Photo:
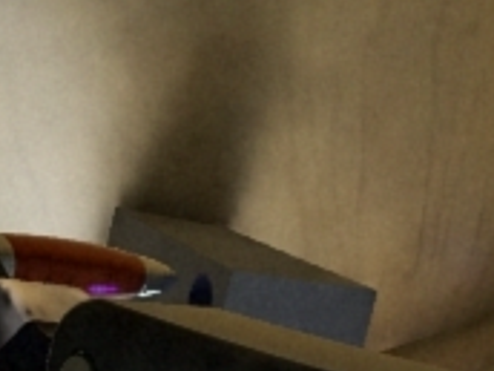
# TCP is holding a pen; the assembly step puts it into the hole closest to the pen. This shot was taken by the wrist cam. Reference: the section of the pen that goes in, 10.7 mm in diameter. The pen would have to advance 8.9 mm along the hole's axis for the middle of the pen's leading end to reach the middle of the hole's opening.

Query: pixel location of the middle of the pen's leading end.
(171, 278)
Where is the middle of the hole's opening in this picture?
(199, 301)
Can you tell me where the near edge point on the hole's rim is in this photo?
(211, 303)
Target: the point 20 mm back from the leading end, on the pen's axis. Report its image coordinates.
(113, 275)
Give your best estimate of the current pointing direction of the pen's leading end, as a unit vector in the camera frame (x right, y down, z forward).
[0.60, 0.25, 0.76]
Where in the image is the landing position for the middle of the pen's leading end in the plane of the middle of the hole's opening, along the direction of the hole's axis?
(206, 284)
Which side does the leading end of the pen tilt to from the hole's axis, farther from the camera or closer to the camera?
Farther
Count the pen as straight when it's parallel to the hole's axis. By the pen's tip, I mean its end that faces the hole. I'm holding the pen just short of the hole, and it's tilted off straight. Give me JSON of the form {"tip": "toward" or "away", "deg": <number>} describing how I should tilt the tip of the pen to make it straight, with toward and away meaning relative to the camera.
{"tip": "toward", "deg": 29.8}
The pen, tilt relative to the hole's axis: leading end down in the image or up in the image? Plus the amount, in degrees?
4.1° up
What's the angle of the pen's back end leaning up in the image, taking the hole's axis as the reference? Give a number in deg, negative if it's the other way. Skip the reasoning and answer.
-4.1
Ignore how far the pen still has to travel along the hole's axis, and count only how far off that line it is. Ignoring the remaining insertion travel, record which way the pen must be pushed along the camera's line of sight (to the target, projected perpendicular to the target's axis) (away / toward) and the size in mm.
Away, 2.3 mm
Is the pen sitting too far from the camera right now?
No
